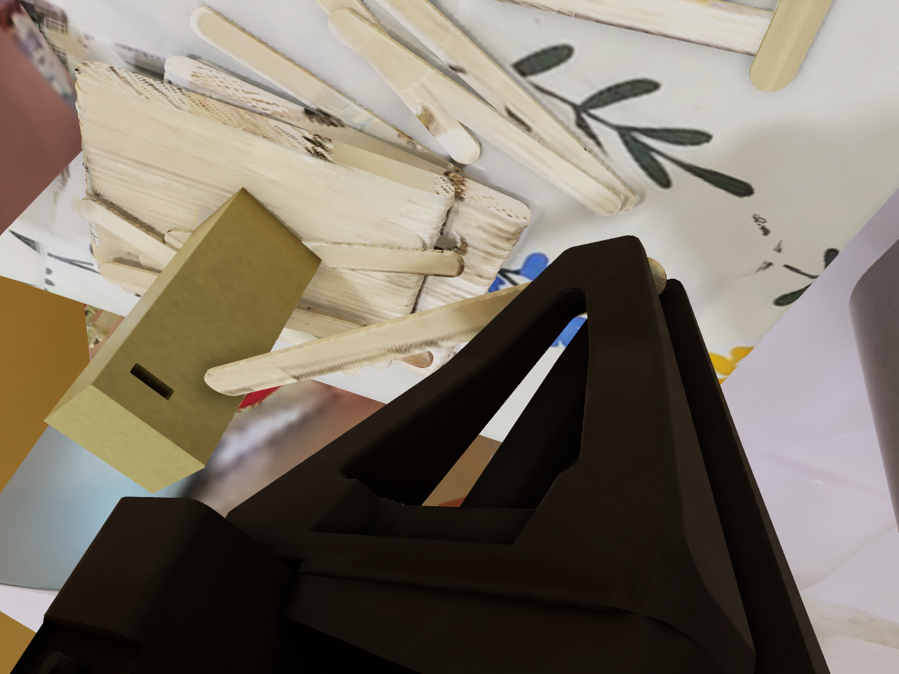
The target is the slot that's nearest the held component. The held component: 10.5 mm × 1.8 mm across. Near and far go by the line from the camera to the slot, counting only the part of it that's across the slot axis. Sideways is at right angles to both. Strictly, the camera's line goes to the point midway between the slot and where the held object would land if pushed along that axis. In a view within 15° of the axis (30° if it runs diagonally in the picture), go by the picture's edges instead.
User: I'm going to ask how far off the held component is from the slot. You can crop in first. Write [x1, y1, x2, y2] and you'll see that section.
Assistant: [90, 250, 330, 490]
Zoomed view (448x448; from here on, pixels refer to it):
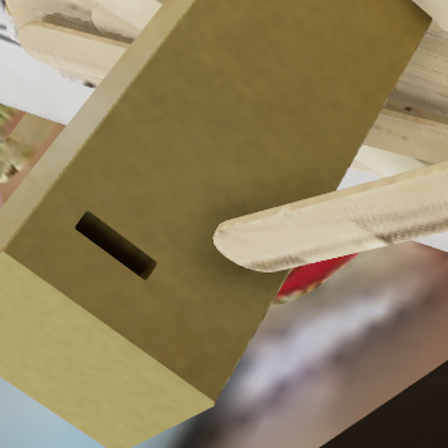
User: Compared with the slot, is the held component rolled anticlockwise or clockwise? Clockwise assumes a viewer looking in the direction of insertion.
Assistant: Anticlockwise
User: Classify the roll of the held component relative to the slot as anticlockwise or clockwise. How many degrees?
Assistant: 8 degrees anticlockwise
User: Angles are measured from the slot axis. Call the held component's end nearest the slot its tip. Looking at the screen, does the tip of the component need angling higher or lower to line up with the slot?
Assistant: Lower
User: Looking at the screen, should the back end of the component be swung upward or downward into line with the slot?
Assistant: upward
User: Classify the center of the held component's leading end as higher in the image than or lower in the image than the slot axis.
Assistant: Lower
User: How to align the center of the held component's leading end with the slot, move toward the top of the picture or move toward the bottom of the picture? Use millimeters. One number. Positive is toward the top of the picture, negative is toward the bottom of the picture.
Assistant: 9.2
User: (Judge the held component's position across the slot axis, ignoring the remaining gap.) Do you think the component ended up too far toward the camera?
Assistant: No
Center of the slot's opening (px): [116, 245]
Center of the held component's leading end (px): [228, 252]
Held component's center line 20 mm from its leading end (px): [324, 227]
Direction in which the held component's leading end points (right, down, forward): [-0.81, 0.20, 0.55]
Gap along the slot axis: 11.5 mm
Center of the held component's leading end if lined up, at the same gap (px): [157, 217]
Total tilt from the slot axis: 12 degrees
